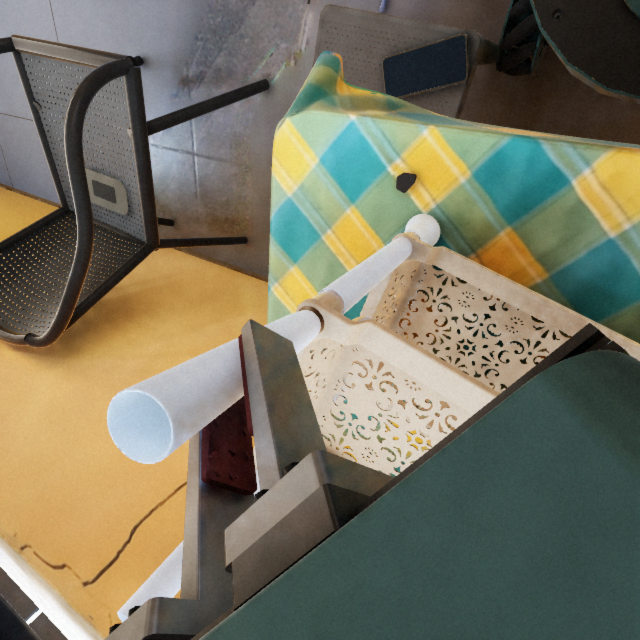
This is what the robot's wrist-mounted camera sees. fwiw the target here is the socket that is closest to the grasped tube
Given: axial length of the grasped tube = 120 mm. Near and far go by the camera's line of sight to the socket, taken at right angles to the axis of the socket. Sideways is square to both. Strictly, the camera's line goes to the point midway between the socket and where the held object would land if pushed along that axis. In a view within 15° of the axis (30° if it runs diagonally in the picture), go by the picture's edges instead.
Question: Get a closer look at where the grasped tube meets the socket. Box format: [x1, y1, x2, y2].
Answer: [240, 290, 350, 400]
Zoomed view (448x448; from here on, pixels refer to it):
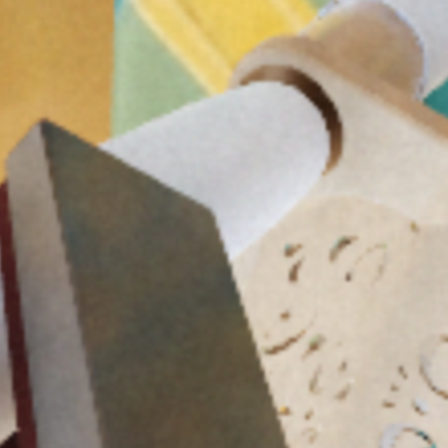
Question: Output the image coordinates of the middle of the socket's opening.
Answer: [288, 123]
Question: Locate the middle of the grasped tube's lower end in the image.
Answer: [271, 141]
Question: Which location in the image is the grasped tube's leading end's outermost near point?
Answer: [317, 106]
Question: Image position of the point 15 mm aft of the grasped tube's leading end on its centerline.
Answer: [230, 166]
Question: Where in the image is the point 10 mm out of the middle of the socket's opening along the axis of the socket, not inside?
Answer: [245, 156]
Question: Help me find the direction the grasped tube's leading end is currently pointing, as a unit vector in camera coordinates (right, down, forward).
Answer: [0.28, -0.18, 0.94]
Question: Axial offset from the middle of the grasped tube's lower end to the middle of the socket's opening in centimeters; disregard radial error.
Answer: 0.51 cm
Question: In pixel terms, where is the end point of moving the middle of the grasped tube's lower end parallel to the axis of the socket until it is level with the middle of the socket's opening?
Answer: [292, 124]
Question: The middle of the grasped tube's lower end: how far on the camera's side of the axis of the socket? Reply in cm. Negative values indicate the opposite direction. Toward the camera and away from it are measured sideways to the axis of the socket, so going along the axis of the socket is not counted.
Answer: +0.04
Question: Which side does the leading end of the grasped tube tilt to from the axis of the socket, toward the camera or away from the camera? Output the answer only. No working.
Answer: away
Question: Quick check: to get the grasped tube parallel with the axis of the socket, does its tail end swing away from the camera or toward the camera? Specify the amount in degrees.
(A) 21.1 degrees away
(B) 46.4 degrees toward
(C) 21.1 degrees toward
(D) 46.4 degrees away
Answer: A
